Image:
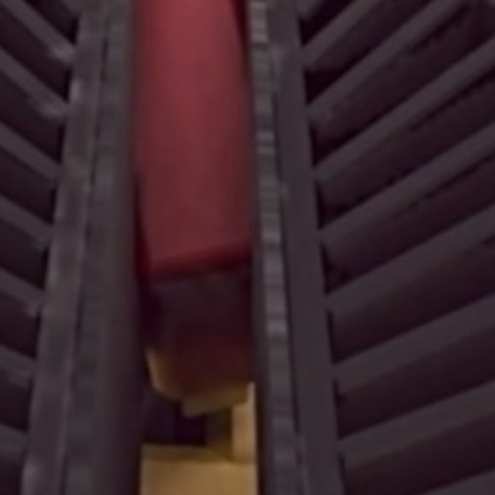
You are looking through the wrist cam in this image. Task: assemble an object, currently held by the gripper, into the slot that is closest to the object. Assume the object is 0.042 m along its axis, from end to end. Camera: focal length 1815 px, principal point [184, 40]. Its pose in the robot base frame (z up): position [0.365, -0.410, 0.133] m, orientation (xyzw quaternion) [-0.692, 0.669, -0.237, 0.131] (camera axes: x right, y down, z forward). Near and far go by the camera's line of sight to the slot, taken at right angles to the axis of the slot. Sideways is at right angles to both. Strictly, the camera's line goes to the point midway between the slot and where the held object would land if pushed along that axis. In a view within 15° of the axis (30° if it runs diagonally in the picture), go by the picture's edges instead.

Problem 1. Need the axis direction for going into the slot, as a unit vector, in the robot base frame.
[0.00, 0.00, -1.00]

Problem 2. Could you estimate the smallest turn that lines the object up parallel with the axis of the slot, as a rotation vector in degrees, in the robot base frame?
[10, 8, 0]

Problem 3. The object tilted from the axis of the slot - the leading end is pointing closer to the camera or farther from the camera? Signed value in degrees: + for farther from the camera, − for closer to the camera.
11

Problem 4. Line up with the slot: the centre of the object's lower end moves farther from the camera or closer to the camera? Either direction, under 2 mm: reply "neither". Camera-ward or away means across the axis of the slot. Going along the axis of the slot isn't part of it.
neither

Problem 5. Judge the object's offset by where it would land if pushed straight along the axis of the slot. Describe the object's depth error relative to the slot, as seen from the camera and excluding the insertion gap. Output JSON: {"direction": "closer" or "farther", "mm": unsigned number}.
{"direction": "farther", "mm": 1.0}

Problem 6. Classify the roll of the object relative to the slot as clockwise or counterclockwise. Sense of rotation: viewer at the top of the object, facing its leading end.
Counterclockwise

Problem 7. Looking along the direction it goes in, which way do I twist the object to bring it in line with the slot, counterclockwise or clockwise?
Twist it 13° clockwise.

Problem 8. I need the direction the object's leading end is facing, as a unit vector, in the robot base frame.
[0.13, -0.17, -0.98]

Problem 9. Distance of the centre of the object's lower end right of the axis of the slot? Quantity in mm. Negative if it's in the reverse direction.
1.4

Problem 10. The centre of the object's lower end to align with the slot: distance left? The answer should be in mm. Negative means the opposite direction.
1.4

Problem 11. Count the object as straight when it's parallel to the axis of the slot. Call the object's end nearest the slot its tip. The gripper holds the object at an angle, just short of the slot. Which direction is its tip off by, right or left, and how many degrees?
Right, 6 degrees

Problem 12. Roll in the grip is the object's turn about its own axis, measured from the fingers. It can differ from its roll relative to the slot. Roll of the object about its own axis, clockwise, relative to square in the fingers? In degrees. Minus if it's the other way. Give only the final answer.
-12

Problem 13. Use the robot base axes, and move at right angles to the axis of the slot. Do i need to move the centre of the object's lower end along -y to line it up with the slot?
No
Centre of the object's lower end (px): [197, 325]
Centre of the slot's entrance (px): [165, 344]
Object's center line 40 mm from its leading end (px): [185, 109]
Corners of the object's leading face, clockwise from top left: [145, 250], [210, 235], [250, 403], [183, 418]
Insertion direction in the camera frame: [-0.15, 0.50, 0.85]
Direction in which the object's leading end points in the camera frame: [0.02, 0.39, 0.92]
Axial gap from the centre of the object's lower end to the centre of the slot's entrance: 2.7 mm
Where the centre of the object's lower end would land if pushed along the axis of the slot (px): [190, 340]
